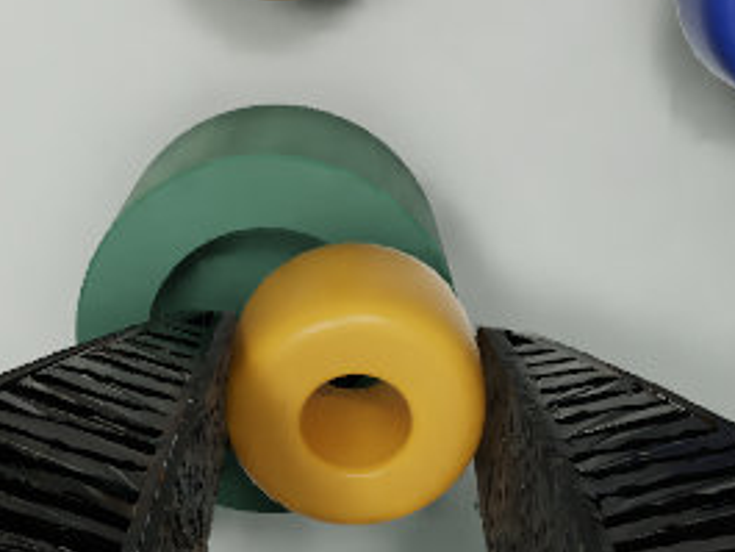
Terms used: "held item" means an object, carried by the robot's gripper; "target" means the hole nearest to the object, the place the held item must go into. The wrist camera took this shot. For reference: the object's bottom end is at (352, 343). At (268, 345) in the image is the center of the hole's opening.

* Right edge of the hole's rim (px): (391, 351)
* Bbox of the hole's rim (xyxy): [146, 228, 390, 454]
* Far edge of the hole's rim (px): (265, 455)
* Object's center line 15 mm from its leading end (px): (355, 406)
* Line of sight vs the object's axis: 26°
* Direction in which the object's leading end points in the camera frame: [-0.01, -0.44, 0.90]
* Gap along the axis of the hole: 0.1 cm
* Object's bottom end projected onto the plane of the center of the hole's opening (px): (352, 339)
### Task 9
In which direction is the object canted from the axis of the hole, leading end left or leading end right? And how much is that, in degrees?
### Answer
0°
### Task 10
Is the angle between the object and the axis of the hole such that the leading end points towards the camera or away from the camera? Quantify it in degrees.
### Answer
Towards, 5°
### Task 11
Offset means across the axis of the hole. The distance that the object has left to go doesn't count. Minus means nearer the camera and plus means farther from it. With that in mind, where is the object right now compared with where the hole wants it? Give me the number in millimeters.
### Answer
-1 mm
